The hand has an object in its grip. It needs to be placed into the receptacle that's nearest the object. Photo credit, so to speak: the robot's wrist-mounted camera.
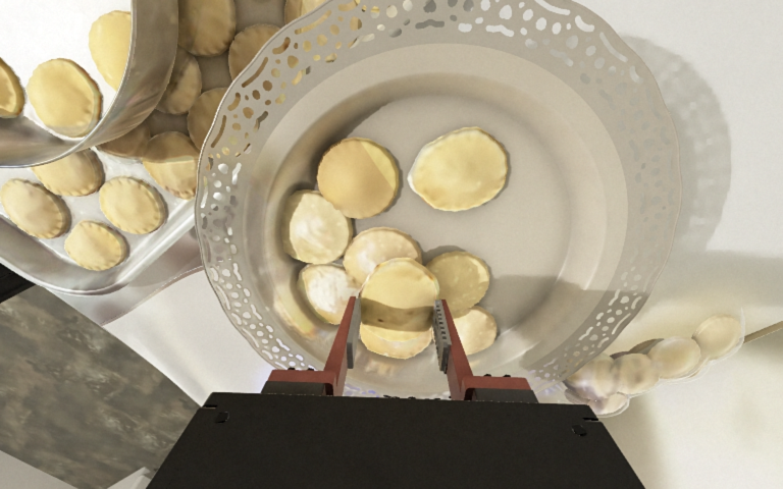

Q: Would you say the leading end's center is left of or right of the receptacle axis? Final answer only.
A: Left
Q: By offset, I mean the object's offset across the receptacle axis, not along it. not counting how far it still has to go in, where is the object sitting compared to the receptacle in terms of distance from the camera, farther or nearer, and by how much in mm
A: farther, 22.6 mm
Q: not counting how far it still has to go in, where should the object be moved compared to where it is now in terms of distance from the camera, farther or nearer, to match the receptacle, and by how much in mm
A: nearer, 22.6 mm
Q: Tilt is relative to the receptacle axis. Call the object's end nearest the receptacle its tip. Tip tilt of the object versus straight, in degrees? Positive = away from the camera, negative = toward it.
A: +6°
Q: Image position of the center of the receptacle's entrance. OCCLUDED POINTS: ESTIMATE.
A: [450, 255]
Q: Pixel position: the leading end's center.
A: [399, 301]
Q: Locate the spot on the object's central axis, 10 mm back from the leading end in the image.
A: [399, 309]
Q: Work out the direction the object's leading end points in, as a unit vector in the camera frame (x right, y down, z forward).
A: [0.01, -0.33, 0.94]
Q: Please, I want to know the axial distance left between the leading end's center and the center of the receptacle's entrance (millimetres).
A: 9.8
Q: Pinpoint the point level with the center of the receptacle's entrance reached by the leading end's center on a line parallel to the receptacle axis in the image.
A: [399, 292]
